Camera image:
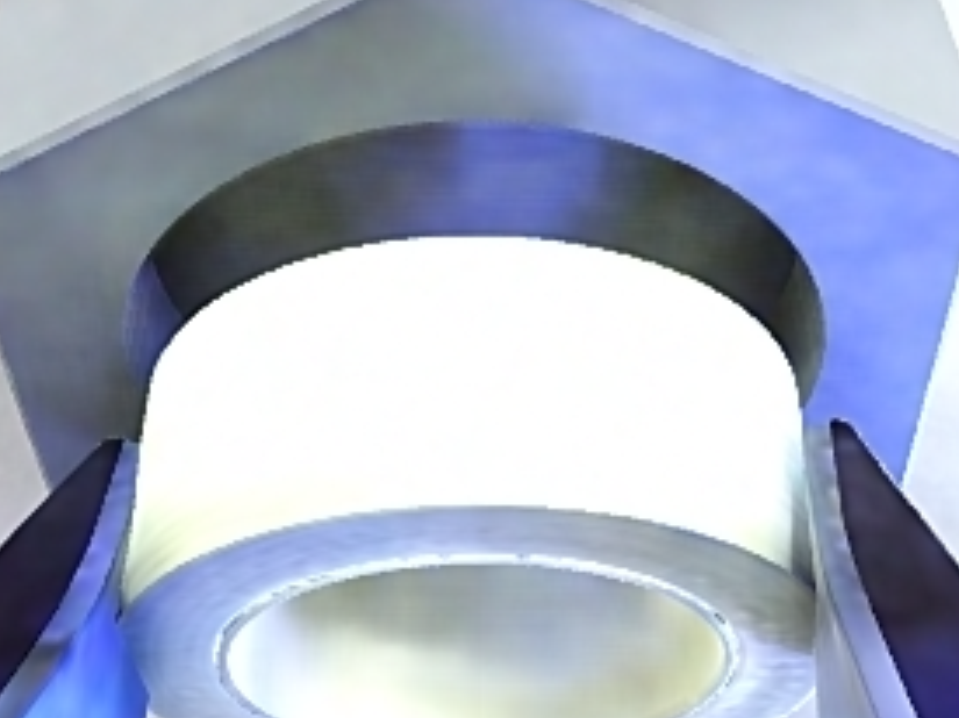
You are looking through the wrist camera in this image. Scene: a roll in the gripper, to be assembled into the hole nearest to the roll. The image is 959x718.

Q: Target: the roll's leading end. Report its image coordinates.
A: (476, 418)
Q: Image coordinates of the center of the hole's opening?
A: (479, 363)
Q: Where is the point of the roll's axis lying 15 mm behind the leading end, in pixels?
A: (478, 629)
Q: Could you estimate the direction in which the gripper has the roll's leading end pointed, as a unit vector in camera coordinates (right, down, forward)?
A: [-0.03, -0.70, 0.71]
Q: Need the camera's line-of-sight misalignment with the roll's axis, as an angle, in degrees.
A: 61 degrees
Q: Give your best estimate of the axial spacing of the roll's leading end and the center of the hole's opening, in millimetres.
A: 4 mm
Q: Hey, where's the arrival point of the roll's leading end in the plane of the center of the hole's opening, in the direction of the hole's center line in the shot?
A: (476, 369)
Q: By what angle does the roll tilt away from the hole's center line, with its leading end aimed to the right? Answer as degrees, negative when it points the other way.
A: 0
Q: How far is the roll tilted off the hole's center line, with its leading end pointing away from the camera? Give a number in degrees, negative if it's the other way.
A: -5
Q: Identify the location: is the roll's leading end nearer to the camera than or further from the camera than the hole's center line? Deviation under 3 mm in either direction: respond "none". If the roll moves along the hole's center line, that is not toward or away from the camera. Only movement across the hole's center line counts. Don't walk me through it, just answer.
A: none
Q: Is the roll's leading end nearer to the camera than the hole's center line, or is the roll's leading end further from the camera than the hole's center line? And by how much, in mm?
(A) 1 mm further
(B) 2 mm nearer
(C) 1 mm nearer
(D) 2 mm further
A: A
